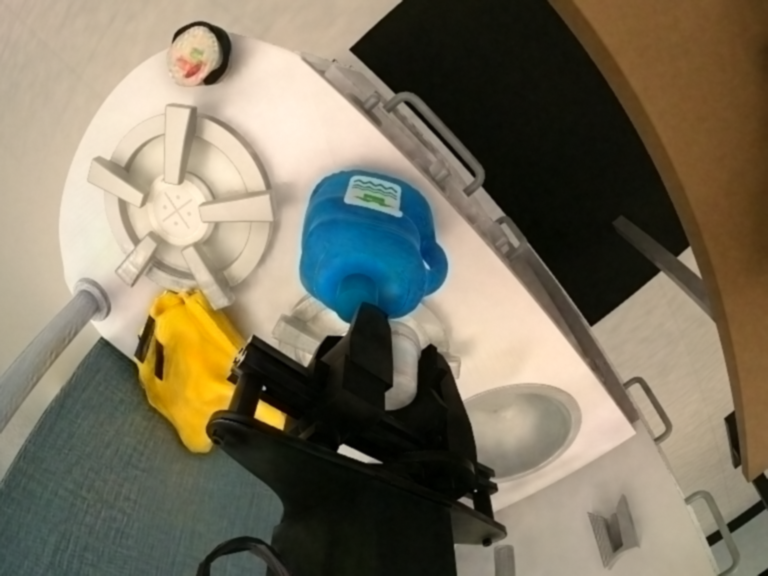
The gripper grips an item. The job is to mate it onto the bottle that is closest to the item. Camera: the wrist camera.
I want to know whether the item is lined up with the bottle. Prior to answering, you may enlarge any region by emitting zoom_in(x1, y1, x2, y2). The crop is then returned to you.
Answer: zoom_in(320, 230, 500, 410)
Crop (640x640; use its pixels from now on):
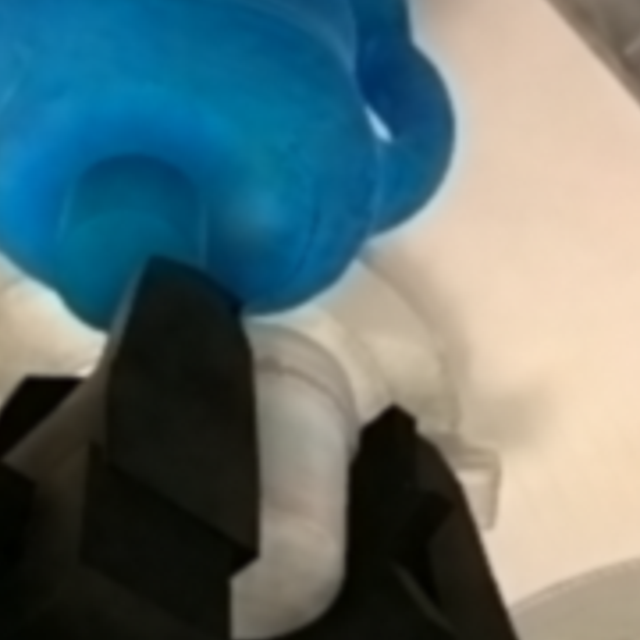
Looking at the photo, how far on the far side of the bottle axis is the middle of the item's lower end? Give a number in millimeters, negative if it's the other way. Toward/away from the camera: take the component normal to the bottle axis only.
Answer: 13.7
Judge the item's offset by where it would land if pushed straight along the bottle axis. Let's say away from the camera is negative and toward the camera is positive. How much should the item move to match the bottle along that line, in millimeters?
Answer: +13.7 mm
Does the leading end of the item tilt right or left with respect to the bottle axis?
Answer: left
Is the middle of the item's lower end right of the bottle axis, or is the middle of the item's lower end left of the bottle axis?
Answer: right
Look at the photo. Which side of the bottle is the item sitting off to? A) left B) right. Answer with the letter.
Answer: B
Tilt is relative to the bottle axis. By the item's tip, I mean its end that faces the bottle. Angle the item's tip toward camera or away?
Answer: away
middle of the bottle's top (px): x=127, y=277
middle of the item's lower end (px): x=237, y=409
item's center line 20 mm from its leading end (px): x=242, y=549
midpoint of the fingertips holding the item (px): x=238, y=408
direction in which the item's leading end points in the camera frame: [-0.02, -0.55, 0.83]
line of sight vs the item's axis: 42 degrees
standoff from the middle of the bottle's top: 3.0 mm
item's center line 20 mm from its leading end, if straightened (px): x=236, y=541
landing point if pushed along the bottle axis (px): x=237, y=392
